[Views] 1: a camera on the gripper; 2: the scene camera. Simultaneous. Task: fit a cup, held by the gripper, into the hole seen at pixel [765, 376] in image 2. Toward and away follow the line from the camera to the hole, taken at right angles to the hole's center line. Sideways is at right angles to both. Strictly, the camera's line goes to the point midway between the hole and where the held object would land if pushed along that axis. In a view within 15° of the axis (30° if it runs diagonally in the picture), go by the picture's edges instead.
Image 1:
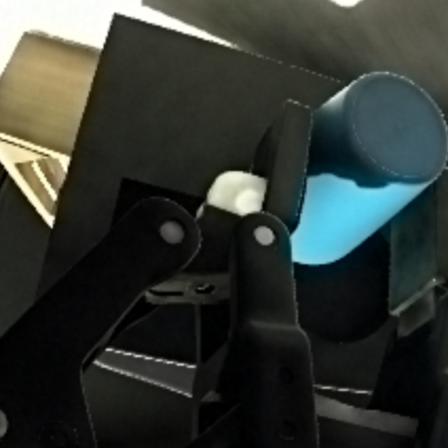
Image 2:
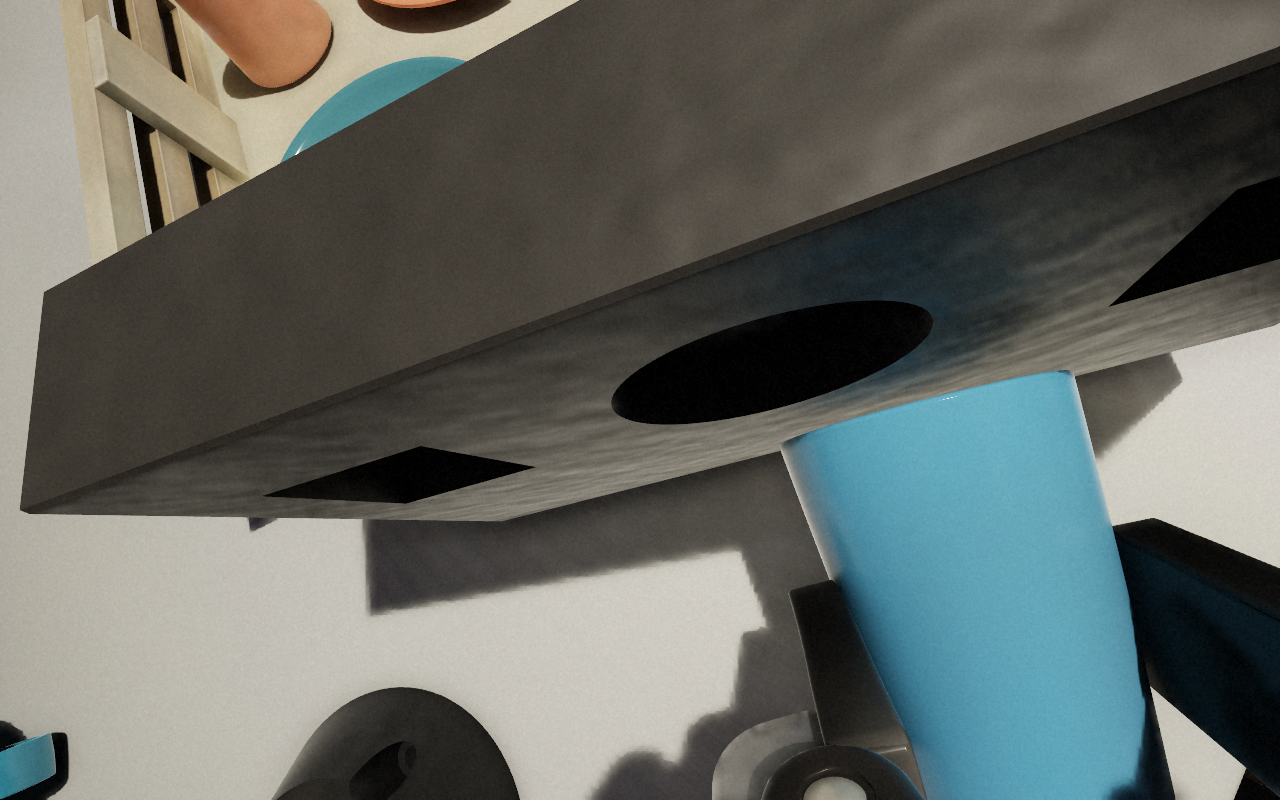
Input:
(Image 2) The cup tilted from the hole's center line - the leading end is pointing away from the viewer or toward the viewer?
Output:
Toward
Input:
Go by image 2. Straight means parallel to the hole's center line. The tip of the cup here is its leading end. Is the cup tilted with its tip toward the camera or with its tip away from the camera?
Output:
It's tilted 6° with its tip toward the camera.
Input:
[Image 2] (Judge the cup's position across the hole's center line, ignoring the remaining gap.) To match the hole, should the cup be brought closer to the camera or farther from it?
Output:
Closer
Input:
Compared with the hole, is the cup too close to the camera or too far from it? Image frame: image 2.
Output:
Too far
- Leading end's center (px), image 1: (307, 200)
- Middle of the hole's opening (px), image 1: (343, 277)
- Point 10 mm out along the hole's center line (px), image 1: (357, 273)
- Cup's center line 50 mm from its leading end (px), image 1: (392, 132)
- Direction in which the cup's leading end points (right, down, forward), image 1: [-0.33, 0.42, 0.85]
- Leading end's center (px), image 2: (911, 411)
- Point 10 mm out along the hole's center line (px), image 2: (785, 448)
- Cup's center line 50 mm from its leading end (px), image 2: (1024, 763)
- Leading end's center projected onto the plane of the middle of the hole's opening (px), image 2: (898, 373)
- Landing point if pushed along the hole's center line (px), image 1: (299, 204)
